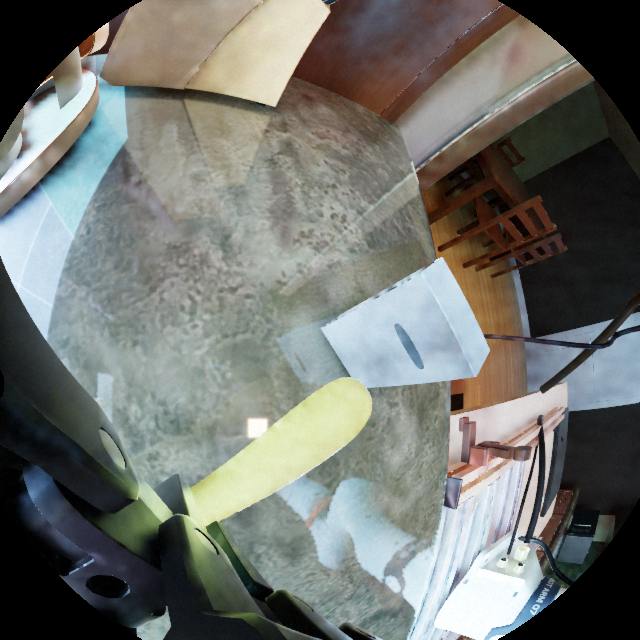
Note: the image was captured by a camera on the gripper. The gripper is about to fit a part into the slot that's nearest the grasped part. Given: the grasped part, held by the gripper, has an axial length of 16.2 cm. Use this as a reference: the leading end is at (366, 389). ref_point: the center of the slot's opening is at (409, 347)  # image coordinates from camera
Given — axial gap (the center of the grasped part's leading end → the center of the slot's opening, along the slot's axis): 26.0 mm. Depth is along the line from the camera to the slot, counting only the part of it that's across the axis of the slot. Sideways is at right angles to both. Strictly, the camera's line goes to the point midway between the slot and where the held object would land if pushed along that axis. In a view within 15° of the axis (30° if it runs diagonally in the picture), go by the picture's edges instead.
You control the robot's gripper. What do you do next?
Swing the part's rear end 3° further from the camera, pivoting on its leading end. Move the part 4.6 mm nearer to the camera. Then guide it straight in.
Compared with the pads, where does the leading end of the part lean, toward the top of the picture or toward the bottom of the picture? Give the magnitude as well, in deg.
Down, 1°
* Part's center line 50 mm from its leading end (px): (258, 477)
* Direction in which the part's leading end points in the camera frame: [0.73, -0.44, 0.53]
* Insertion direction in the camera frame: [0.73, -0.47, 0.49]
